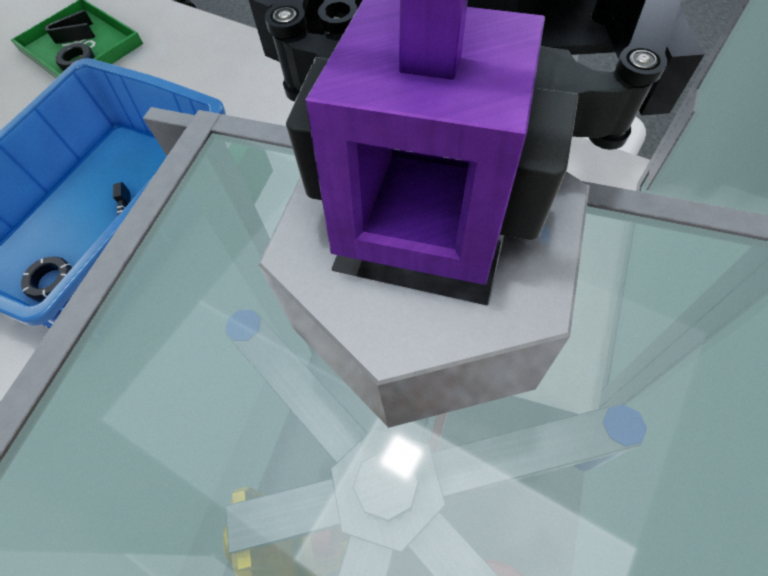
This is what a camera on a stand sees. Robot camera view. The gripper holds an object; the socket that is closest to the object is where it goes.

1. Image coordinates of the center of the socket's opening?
(427, 223)
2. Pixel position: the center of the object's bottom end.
(423, 212)
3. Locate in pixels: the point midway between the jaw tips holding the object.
(421, 172)
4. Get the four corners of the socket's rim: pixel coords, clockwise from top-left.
(376, 154), (516, 179), (488, 305), (330, 270)
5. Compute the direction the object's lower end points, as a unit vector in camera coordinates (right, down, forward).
[0.01, 0.57, 0.82]
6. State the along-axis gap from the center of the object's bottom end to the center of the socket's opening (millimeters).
3.6
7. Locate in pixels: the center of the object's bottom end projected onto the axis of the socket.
(427, 212)
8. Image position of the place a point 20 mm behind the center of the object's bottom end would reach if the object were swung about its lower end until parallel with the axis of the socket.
(423, 140)
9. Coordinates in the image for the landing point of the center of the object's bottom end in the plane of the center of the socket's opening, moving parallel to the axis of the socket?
(423, 223)
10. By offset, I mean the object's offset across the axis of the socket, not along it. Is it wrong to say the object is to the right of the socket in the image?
Yes
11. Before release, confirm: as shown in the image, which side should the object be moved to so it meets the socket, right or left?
Right
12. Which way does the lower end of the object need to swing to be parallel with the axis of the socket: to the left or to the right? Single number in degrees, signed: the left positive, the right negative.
-3
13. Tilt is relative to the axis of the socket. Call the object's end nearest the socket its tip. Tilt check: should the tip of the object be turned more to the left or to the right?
right
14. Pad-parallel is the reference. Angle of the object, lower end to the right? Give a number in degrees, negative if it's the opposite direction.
0
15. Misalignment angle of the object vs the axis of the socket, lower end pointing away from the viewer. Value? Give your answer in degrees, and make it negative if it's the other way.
-6
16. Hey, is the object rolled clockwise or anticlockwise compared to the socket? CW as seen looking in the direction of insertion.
Anticlockwise
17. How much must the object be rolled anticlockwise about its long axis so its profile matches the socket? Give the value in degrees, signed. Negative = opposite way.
-2
